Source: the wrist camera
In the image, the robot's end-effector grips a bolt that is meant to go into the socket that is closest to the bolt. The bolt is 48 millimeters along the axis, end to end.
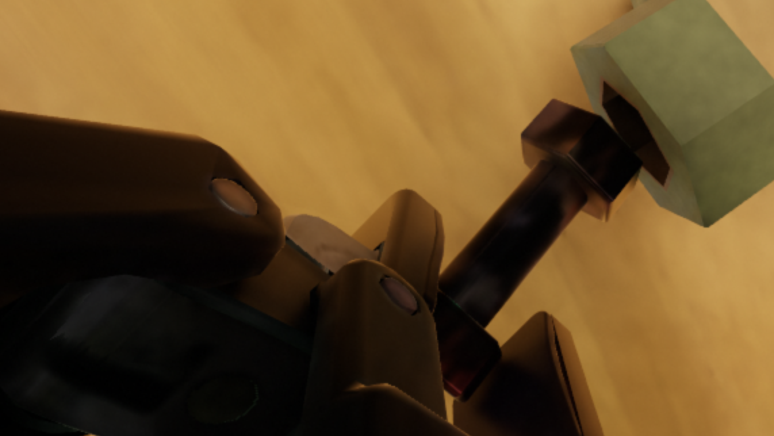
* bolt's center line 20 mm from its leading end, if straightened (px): (504, 200)

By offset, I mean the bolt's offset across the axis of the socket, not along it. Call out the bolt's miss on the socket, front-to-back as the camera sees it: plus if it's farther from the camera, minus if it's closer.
-4 mm

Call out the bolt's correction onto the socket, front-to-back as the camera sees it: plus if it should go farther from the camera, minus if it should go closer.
+4 mm
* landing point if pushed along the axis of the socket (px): (630, 118)
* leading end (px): (598, 138)
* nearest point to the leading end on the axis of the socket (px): (603, 154)
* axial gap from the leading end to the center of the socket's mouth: 7 mm

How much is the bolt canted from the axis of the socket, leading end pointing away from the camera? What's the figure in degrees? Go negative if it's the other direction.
10
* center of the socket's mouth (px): (634, 134)
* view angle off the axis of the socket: 75°
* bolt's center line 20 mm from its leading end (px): (528, 223)

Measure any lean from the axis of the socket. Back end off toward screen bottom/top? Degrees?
Toward screen bottom, 16°
